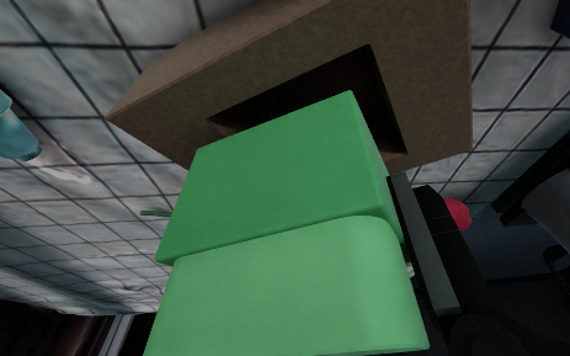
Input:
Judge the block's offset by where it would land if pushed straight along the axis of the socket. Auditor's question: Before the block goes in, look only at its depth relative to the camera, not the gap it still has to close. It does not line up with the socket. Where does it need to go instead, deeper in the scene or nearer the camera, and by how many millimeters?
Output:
Nearer the camera, 6.8 mm

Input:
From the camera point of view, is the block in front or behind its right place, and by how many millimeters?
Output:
Behind, 6.8 mm

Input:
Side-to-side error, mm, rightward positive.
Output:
-7.0 mm
